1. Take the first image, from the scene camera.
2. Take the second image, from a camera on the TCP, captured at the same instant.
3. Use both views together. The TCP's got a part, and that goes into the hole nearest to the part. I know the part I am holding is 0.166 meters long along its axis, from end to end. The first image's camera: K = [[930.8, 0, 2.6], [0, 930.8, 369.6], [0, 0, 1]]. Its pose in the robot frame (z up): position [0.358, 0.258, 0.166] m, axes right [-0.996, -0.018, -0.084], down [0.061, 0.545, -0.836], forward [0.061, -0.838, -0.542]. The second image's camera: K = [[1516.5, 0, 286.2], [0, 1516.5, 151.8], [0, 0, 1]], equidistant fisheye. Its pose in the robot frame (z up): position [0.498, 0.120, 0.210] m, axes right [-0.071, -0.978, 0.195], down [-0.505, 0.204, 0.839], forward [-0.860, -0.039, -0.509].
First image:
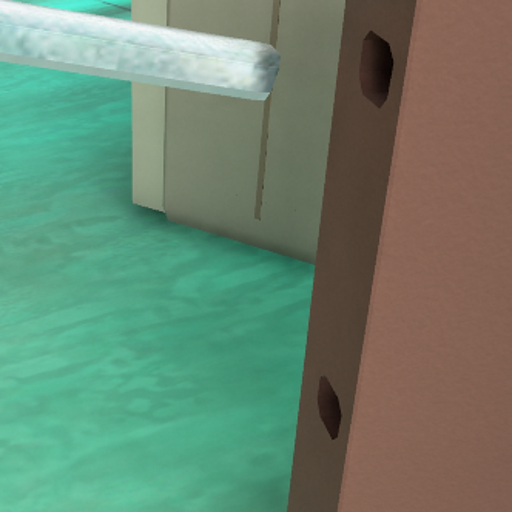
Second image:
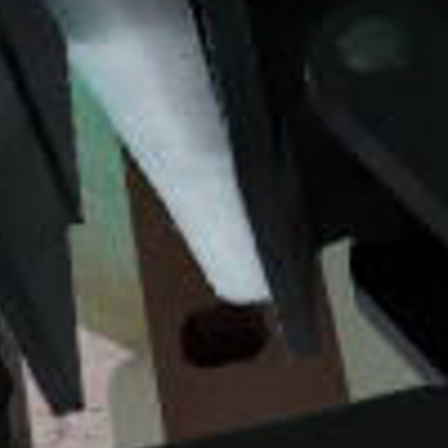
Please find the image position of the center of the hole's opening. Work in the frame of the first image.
(375, 69)

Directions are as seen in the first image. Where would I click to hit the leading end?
(267, 73)

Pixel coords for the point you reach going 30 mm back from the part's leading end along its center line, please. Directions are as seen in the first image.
(67, 39)

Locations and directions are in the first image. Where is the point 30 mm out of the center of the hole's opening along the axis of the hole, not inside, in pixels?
(159, 89)

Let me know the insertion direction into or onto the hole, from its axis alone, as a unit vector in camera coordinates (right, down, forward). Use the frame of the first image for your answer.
[1.00, -0.08, -0.03]

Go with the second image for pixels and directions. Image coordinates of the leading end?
(255, 275)

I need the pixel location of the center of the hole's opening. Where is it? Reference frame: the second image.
(222, 334)

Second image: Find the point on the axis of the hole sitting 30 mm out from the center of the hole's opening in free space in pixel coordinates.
(184, 234)

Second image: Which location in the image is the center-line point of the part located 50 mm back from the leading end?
(210, 175)

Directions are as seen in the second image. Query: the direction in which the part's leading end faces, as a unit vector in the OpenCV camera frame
[0.07, 0.27, 0.96]

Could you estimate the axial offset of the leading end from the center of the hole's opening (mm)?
13.1 mm

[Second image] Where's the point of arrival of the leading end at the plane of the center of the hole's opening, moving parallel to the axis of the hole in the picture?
(268, 316)

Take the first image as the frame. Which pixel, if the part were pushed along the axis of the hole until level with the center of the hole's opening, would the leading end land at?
(358, 64)

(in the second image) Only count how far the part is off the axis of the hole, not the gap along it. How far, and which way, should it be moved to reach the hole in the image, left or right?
6.6 mm left

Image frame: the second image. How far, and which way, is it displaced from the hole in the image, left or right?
6.6 mm right

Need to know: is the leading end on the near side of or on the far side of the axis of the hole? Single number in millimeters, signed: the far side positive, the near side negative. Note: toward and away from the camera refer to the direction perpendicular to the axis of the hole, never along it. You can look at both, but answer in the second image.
+0.3

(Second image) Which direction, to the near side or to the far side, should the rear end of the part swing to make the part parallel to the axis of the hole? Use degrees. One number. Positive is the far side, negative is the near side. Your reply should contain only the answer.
+14

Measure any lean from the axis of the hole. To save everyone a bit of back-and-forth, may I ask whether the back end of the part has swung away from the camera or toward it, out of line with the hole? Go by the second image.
Toward

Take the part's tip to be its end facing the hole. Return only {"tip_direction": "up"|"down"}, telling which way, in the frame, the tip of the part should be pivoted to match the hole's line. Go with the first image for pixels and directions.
{"tip_direction": "up"}

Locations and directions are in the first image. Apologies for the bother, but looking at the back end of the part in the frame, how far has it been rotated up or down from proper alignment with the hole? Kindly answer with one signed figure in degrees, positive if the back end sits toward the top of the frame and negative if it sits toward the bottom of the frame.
+14°
